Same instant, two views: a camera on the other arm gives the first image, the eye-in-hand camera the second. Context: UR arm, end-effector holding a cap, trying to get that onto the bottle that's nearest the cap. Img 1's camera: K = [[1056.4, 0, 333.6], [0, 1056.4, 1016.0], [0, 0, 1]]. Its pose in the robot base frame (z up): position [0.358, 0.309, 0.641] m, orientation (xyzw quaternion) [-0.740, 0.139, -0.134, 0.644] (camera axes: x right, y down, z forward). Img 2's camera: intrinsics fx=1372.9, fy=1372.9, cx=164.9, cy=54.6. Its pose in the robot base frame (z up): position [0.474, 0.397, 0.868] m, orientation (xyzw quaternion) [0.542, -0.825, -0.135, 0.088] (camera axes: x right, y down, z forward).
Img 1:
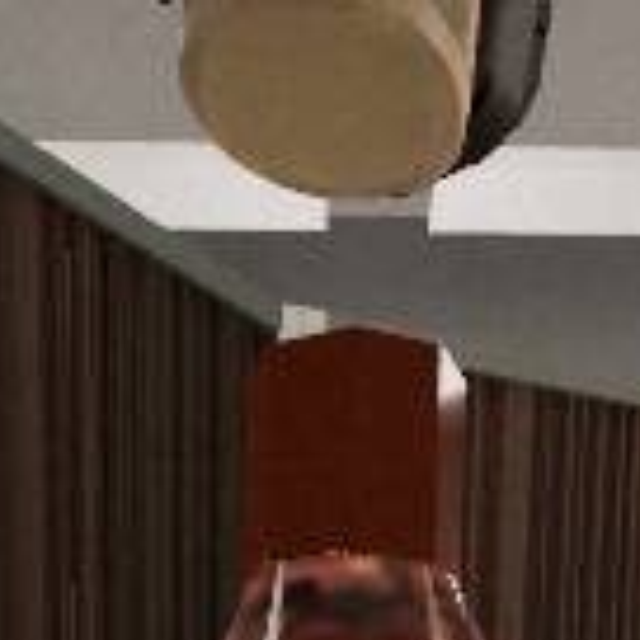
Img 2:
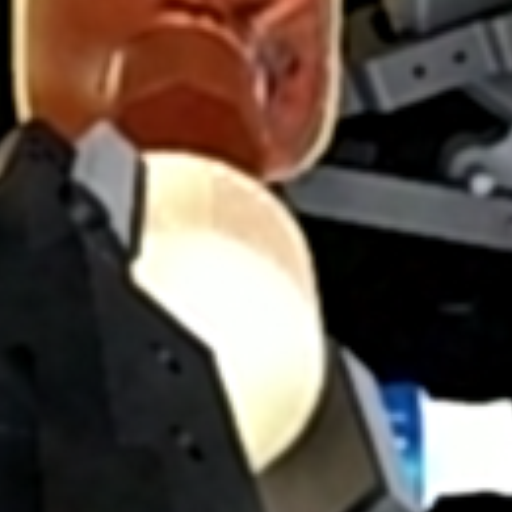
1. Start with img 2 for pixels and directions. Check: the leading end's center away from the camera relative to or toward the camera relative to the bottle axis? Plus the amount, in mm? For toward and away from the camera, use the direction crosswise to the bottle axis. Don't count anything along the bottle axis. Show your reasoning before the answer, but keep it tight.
Img 2: leading end at (179, 274), bottle at (180, 156)
Img 1: leading end at (323, 116), bottle at (355, 381)
Let g be the gap along the axis, d the offset away from img 2's camera, and s the offset to the right in img 2
s ≈ -0.5 mm
In img 2 it looks 14.0 mm out along the axis: 0.39 g + 0.92 d = 14.0
In img 1 it looks 24.4 mm out along the axis: 0.92 g + 0.01 d + 0.4 s = 24.4
Solving: g = 26.7 mm, d = 3.9 mm
So: 3.9 mm away
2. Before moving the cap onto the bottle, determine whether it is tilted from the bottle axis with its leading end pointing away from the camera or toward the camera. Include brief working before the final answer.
If it were straight, the cap would be seen about 28° from end-on
It's seen about 21° from end-on
Its rear end leans 28 - 21 = 7° toward the camera, so its leading end points away from the camera
So: Away
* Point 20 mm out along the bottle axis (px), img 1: (359, 183)
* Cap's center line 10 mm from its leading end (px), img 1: (335, 14)
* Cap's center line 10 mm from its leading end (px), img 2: (178, 306)
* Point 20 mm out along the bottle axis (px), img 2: (182, 219)
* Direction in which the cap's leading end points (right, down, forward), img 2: [0.02, -0.21, 0.98]
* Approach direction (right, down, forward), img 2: [0.00, -0.32, 0.95]
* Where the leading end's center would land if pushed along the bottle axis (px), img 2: (178, 183)
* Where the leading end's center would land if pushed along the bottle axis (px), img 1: (319, 382)
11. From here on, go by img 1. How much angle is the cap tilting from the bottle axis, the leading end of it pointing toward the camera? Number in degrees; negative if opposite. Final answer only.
1
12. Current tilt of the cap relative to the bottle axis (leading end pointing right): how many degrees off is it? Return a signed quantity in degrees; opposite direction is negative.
-7
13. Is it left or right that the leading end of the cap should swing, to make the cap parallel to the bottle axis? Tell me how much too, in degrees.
7° right
